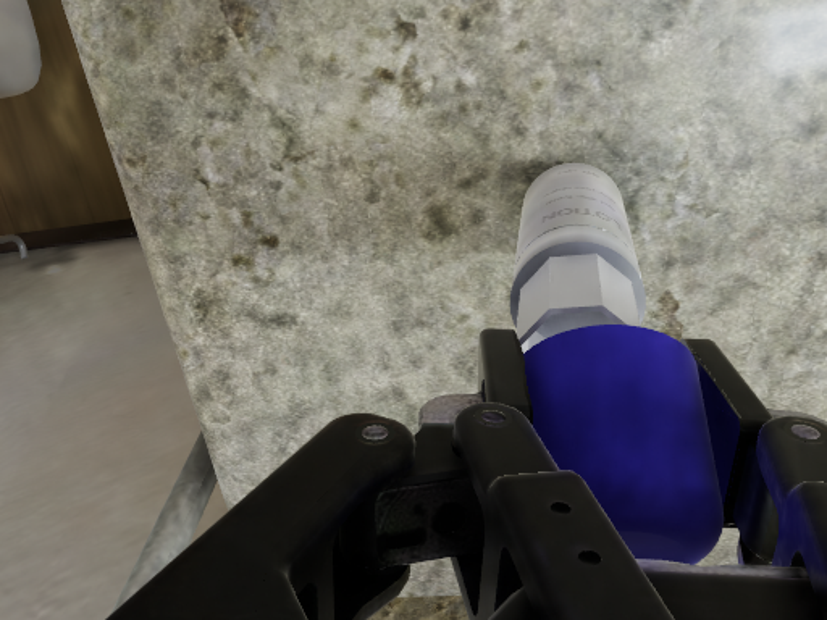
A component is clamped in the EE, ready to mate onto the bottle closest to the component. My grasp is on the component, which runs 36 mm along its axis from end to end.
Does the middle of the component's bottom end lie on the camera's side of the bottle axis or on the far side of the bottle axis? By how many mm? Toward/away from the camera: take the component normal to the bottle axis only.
7.4 mm to the camera's side
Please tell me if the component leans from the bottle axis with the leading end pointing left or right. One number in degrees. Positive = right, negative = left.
-0.5
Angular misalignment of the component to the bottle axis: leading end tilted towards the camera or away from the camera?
towards
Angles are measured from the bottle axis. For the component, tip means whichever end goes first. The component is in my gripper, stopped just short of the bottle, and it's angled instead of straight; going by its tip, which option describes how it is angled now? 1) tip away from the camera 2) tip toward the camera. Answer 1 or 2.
2
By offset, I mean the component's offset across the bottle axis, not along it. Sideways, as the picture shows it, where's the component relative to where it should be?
Too far right
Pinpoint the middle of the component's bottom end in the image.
[602, 379]
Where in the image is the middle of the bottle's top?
[579, 363]
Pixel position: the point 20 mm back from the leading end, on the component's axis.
[611, 471]
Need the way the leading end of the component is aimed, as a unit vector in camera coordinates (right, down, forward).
[0.06, -0.78, 0.62]
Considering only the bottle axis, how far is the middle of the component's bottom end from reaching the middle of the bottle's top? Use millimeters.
21.3 mm
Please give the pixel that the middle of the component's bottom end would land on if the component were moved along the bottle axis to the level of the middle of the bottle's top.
[596, 332]
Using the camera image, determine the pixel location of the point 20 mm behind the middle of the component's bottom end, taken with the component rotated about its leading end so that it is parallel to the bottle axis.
[608, 435]
